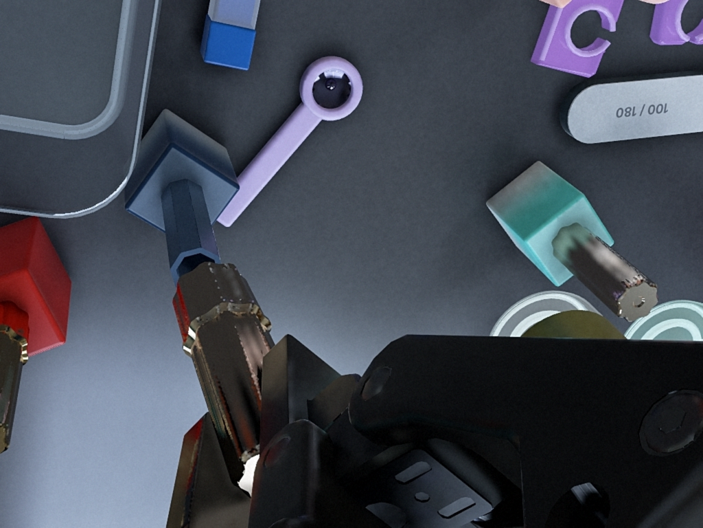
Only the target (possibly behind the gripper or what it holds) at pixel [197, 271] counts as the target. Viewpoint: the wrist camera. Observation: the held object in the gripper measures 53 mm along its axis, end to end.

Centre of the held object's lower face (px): (210, 292)
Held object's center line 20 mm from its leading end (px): (233, 349)
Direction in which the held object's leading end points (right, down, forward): [-0.36, -0.55, 0.75]
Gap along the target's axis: 26.6 mm
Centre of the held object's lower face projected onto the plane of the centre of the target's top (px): (199, 242)
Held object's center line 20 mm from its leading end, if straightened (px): (220, 339)

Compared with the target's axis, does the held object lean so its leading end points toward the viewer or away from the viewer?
Toward

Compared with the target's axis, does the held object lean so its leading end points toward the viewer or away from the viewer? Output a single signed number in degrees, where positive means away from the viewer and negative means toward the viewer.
-9.5

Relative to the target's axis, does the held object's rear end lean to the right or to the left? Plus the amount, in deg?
5.9° right

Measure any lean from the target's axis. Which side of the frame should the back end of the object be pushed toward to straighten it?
Left

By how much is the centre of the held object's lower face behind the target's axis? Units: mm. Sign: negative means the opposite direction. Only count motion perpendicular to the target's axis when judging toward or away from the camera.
-7.9

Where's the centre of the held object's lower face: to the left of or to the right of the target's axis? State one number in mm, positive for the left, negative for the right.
-2.1
